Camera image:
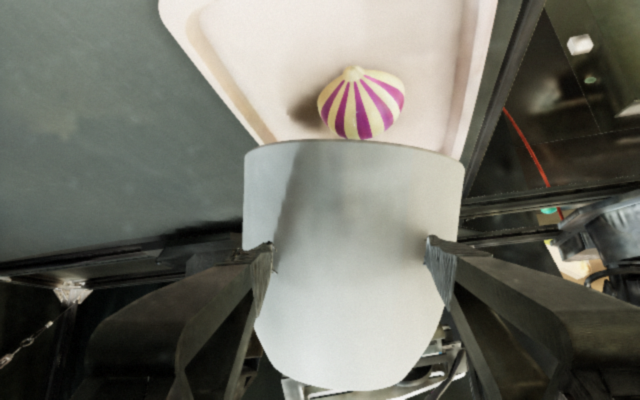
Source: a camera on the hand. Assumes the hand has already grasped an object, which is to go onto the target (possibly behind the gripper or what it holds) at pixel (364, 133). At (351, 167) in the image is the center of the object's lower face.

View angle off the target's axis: 57 deg
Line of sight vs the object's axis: 78 deg
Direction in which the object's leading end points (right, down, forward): [0.08, -0.99, 0.12]
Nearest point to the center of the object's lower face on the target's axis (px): (369, 166)

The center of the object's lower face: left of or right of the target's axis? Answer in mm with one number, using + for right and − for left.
-10.4

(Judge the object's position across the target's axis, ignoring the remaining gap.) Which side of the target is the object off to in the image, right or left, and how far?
Left, 10.4 mm
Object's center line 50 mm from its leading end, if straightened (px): (360, 249)
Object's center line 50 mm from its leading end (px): (345, 251)

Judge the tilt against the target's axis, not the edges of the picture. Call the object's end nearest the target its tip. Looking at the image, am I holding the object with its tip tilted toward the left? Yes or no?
No

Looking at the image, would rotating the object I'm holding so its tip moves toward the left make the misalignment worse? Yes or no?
No
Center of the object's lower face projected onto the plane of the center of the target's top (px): (347, 134)

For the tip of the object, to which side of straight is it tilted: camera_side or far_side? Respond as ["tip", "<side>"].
["tip", "camera_side"]
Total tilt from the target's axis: 18 deg
